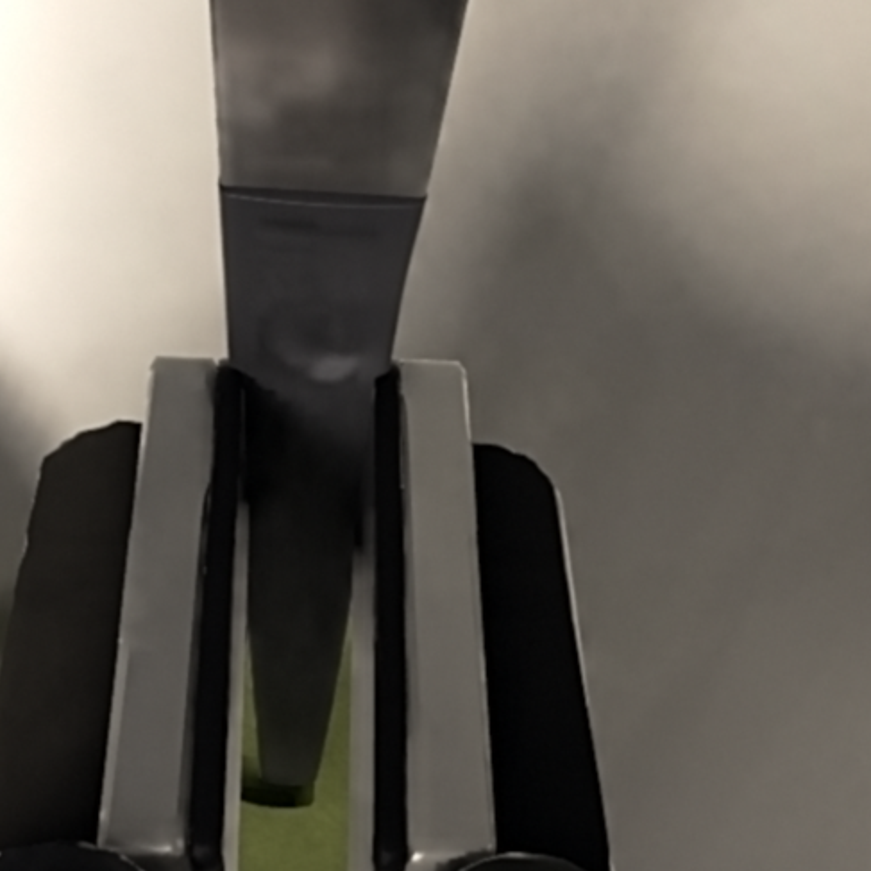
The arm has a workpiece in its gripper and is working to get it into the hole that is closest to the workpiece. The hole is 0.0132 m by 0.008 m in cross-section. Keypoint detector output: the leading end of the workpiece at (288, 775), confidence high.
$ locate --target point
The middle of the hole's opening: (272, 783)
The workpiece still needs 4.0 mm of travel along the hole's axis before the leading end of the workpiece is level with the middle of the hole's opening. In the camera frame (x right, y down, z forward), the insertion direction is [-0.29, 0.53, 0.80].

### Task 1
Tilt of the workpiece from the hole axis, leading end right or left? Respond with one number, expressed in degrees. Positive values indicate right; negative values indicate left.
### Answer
+13
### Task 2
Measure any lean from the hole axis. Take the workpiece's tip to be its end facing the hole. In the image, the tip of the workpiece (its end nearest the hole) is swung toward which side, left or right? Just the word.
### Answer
right
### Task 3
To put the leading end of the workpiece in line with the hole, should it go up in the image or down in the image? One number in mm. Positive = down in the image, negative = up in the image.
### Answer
-0.1
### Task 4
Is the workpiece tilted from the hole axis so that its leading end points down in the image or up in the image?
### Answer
Up
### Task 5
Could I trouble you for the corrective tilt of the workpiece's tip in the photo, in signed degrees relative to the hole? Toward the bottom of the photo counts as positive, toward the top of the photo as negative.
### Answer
+6°
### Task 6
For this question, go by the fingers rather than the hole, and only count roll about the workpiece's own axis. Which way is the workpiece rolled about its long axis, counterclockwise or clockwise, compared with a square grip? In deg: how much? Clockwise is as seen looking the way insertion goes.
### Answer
0 degrees
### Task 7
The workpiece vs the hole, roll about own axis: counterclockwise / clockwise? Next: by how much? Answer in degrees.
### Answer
0 degrees
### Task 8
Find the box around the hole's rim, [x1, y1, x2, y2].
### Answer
[229, 754, 314, 808]
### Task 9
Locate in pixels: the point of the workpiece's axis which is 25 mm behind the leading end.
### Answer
(292, 716)
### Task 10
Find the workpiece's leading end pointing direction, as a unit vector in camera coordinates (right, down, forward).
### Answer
[-0.08, 0.47, 0.88]
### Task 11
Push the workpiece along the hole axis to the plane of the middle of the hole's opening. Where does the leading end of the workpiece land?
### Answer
(282, 785)
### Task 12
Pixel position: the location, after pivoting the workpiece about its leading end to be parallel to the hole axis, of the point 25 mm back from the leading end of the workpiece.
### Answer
(334, 702)
